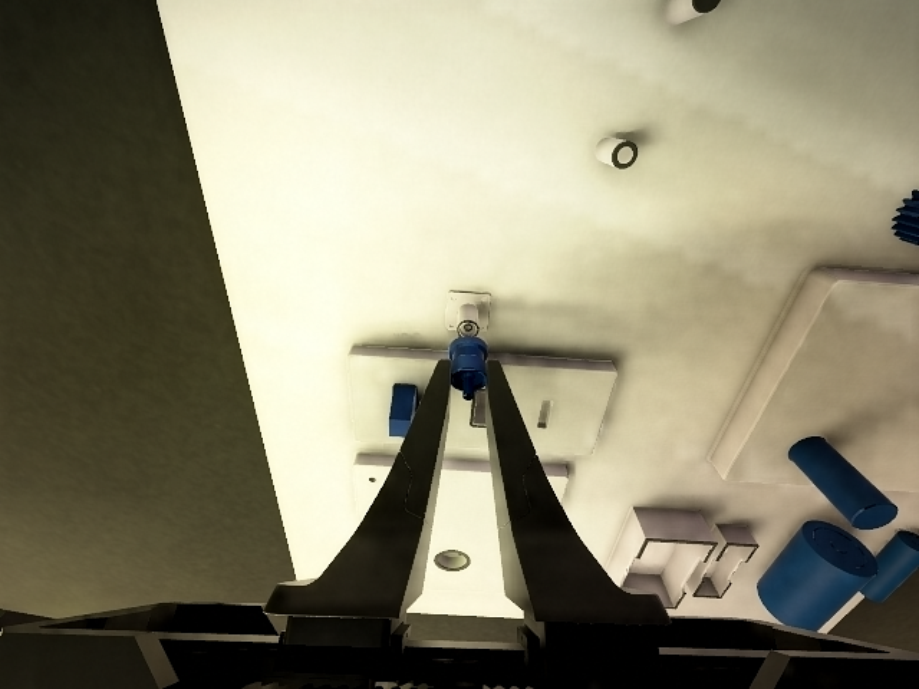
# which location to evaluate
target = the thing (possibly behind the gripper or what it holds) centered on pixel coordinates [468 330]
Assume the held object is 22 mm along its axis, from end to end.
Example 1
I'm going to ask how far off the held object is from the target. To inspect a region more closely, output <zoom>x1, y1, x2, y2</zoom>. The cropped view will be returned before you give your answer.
<zoom>380, 300, 530, 450</zoom>
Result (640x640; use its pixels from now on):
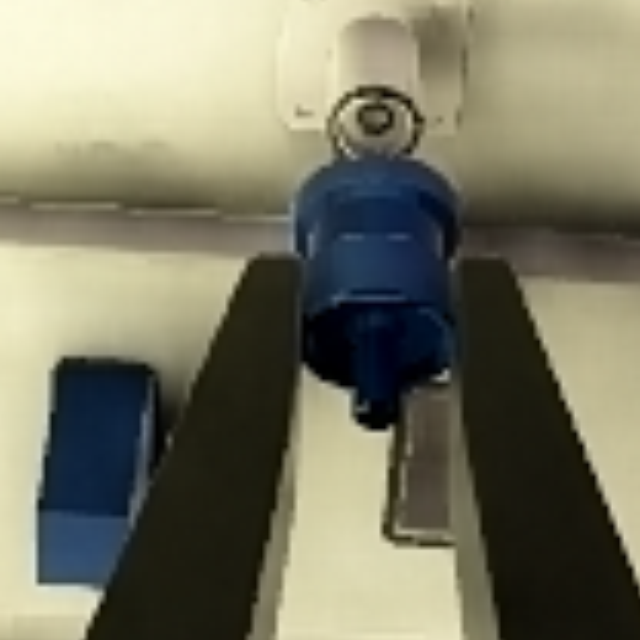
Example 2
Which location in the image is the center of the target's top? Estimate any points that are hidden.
x=375, y=129
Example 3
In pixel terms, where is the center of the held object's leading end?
x=376, y=209
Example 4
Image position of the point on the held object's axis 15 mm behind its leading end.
x=376, y=348
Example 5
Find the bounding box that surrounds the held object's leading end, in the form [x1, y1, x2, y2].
[291, 149, 461, 265]
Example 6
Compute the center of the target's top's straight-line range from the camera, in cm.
15.4 cm
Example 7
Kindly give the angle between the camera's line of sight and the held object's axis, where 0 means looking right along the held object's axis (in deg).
47
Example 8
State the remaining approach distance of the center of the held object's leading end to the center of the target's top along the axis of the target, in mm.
10.1 mm
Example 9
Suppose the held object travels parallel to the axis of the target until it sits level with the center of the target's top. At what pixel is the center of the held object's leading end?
x=375, y=151
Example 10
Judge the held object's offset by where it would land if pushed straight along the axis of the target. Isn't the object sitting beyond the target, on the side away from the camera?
Yes
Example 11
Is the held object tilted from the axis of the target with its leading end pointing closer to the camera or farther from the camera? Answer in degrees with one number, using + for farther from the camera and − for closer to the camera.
-16
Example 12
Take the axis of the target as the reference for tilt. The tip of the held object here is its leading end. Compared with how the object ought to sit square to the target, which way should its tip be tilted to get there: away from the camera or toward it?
Away from the camera
